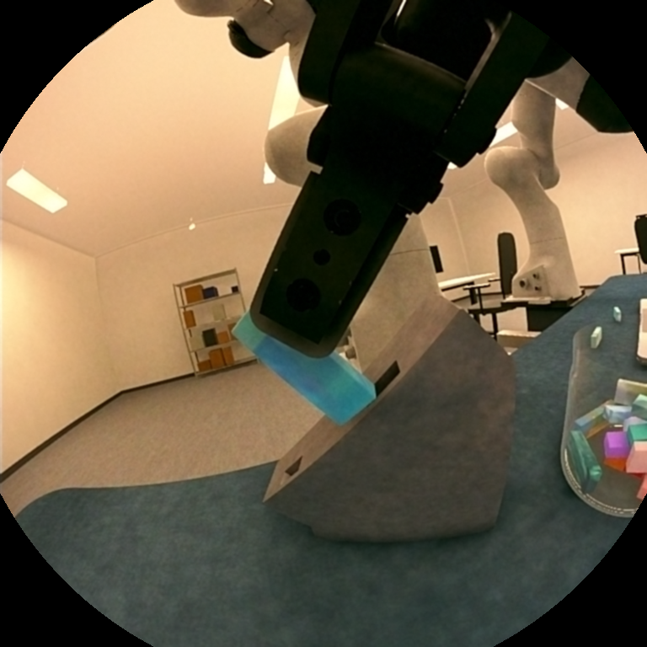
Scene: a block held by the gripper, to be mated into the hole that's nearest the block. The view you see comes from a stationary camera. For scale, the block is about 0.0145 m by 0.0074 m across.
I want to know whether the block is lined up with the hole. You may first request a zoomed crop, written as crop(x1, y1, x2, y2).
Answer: crop(200, 270, 450, 520)
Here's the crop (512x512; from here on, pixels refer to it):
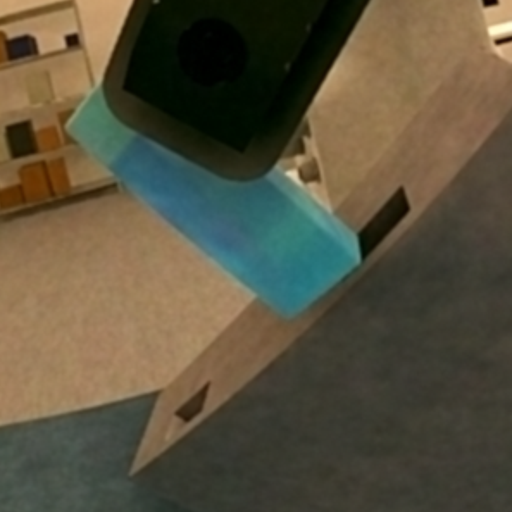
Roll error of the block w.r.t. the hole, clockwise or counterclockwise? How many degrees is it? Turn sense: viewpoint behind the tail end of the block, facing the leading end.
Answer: Counterclockwise, 1 degree
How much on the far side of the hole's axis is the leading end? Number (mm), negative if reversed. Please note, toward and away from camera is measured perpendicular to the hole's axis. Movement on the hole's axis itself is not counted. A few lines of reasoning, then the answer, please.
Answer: Leading end at (324, 279), hole at (372, 233)
Gap along the axis ≈ 4.2 mm
Pushed straight in, it lands at (346, 293)
Its miss has a component of 11.5 px to the near side
Scale that way ≈ 2.51 px/mm
Offset = 11.5 / 2.51 = 4.6 mm
So: -4.6
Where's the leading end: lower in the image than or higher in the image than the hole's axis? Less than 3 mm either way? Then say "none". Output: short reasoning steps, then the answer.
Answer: Leading end at (324, 279), hole at (372, 233)
Gap along the axis ≈ 4.2 mm
Pushed straight in, it lands at (346, 293)
Its miss has a component of 64.7 px toward the bottom of the picture
Scale that way ≈ 6.54 px/mm
Offset = 64.7 / 6.54 = 9.9 mm
So: Lower
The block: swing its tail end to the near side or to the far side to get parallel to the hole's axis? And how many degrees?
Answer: Far side, 3 degrees
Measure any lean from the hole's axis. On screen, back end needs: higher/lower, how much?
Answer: Lower, 7°
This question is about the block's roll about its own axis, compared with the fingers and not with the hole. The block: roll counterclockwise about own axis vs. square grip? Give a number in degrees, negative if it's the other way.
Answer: 4
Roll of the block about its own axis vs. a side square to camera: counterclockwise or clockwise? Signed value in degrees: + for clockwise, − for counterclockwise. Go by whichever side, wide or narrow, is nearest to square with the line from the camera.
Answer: 25
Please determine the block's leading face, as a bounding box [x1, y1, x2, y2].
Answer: [288, 236, 362, 321]
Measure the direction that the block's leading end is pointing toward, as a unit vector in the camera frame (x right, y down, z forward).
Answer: [0.74, 0.67, 0.10]
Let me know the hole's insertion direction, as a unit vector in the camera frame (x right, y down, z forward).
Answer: [0.81, 0.58, 0.06]
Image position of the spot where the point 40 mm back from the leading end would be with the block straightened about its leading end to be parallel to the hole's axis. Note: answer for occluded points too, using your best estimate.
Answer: (93, 122)
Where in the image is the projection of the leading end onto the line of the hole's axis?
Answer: (352, 219)
